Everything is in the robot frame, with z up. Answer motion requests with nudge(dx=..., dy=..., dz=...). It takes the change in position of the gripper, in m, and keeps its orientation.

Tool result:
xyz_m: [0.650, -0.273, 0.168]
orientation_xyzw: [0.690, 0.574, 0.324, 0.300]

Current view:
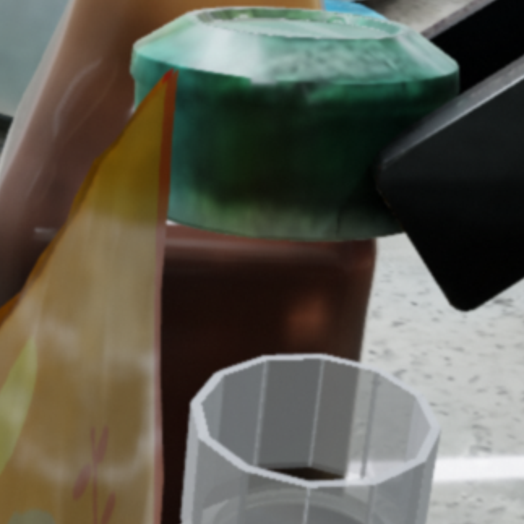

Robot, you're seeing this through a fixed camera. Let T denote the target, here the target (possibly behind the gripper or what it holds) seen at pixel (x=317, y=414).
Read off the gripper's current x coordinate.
0.650 m

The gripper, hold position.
nudge(dx=0.000, dy=0.000, dz=0.000)
